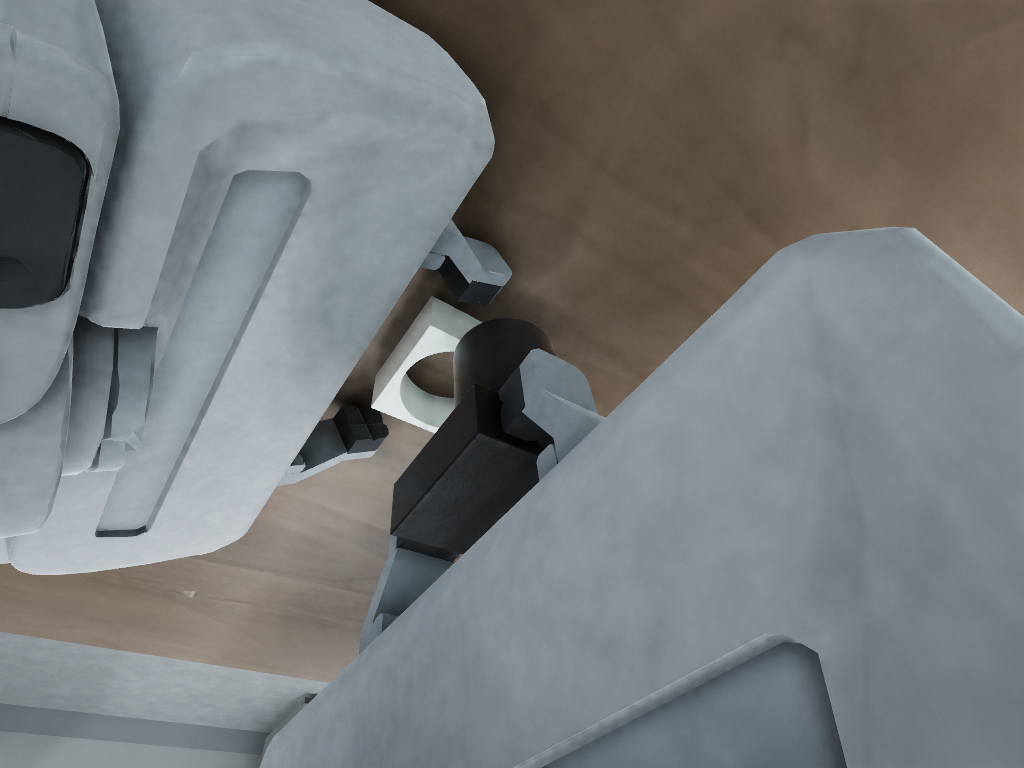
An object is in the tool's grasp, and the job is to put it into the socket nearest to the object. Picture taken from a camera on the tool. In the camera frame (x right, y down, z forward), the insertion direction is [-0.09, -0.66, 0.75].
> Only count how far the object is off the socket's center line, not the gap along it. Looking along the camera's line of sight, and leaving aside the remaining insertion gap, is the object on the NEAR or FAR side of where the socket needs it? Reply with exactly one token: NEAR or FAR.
NEAR

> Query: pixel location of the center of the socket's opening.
(452, 392)

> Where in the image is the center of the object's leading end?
(504, 358)

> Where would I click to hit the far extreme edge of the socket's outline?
(456, 428)

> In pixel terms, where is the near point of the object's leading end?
(503, 316)

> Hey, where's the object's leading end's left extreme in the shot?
(453, 362)

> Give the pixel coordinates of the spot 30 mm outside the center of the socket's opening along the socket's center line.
(453, 449)

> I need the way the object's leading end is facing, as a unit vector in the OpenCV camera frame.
[-0.10, -0.66, 0.74]

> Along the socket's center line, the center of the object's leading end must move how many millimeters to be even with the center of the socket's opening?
9.7 mm

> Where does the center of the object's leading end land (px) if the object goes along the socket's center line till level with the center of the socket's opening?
(502, 342)

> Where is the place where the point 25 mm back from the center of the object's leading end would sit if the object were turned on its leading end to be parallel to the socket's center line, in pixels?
(509, 407)
